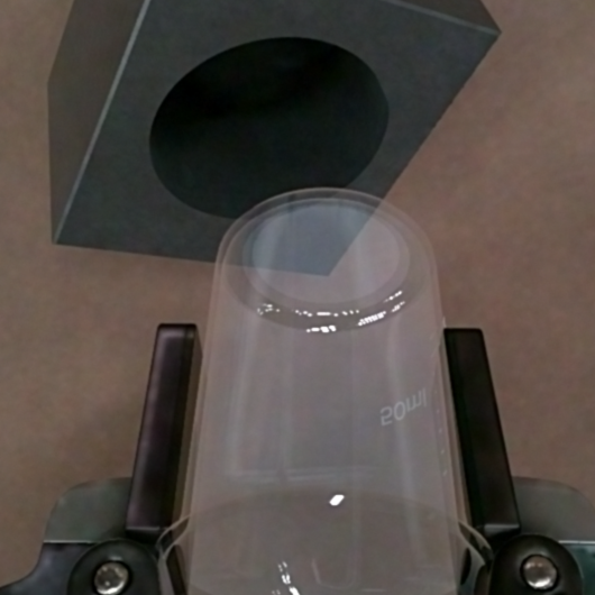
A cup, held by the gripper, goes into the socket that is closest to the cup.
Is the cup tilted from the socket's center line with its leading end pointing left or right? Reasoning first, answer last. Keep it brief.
Leading end at (325, 255)
50 mm back along its center line: (323, 495)
If it were straight, that would be at (401, 492)
The difference has a component of 75.0 px left
At about 6.25 px/mm, that's 75.0 / 6.25 = 12.0 mm
Its tail end leans asin(12.0 / 50) = 14° that way, so its leading end points right
So: Right
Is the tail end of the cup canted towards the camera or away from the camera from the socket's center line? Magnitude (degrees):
5 degrees towards
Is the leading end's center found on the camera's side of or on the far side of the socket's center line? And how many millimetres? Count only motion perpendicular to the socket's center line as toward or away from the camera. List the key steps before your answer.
Leading end at (325, 255), socket at (272, 137)
Gap along the axis ≈ 18.0 mm
Pushed straight in, it lands at (305, 192)
Its miss has a component of 62.0 px away from the camera
Scale that way ≈ 3.31 px/mm
Offset = 62.0 / 3.31 = 18.7 mm
So: 18.7 mm to the far side
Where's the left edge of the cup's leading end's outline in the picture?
(228, 267)
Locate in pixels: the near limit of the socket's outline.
(242, 44)
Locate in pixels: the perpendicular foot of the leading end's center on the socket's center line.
(291, 202)
